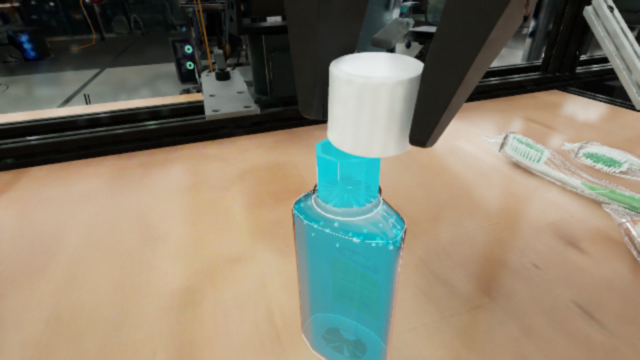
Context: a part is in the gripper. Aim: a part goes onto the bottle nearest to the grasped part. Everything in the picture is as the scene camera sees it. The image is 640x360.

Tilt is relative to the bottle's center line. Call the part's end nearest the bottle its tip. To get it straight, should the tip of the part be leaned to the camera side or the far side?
Lean it 5° to the camera side.
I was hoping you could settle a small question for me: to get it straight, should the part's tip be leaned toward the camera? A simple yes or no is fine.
Yes
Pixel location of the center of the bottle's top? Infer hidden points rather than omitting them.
(347, 147)
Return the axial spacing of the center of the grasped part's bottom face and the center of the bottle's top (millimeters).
3.7 mm
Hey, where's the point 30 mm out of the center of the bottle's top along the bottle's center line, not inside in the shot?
(349, 24)
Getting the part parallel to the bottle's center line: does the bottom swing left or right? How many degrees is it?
Right, 1 degree
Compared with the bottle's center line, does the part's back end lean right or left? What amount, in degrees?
Right, 1 degree
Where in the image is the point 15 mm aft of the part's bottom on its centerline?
(376, 78)
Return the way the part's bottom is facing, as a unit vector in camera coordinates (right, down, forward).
[0.02, 0.82, 0.58]
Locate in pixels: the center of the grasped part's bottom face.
(371, 135)
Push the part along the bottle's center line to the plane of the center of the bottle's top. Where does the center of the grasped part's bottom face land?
(370, 148)
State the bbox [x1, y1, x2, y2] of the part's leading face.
[327, 116, 416, 158]
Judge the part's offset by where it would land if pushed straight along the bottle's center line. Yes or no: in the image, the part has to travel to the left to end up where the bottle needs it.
Yes
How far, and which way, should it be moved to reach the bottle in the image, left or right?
6.2 mm left
